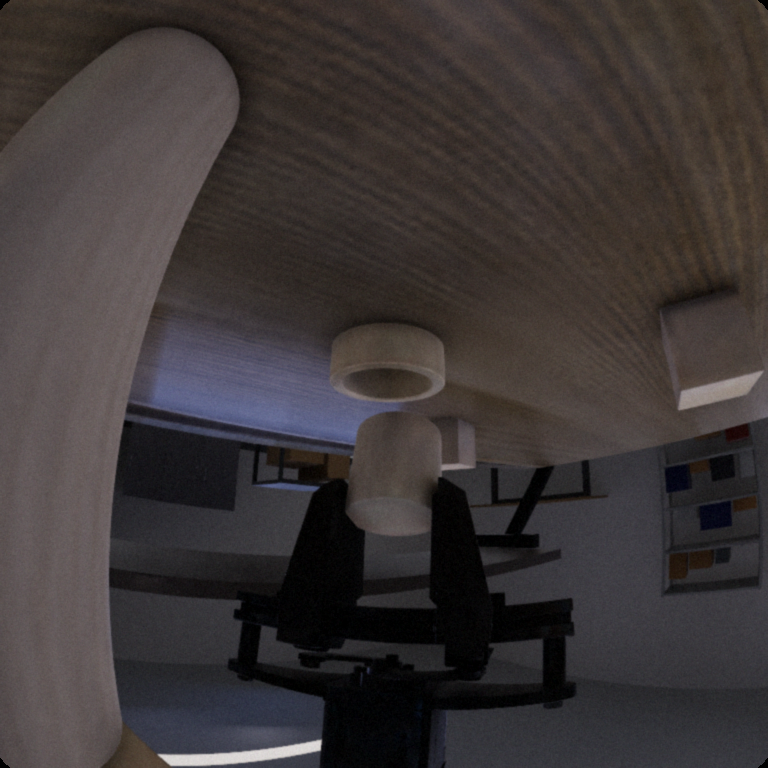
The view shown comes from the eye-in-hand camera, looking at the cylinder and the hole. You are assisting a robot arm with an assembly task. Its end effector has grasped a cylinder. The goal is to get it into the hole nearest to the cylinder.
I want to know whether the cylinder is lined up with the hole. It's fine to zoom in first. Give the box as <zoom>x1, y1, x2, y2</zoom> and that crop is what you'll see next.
<zoom>270, 320, 500, 550</zoom>
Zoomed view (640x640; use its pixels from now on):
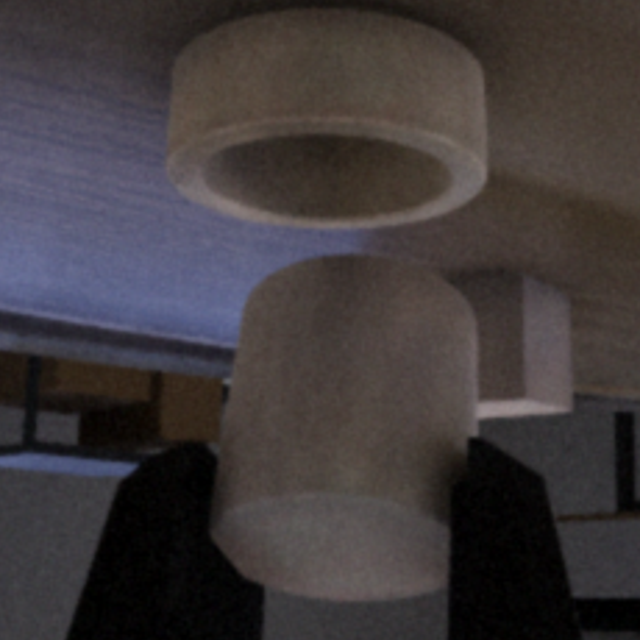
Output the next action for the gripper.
Swing the cylinder's tail end 3 deg right and 24 deg farther from the camera, pivoting on its leading end. Move the cylinder 5 mm left. Then guide it straight in.
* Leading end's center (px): [359, 328]
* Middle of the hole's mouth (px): [325, 183]
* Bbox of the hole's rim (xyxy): [200, 136, 451, 221]
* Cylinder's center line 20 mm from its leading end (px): [347, 470]
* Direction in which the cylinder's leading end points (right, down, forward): [0.09, -0.72, 0.69]
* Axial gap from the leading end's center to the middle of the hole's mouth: 19 mm
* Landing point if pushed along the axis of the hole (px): [361, 184]
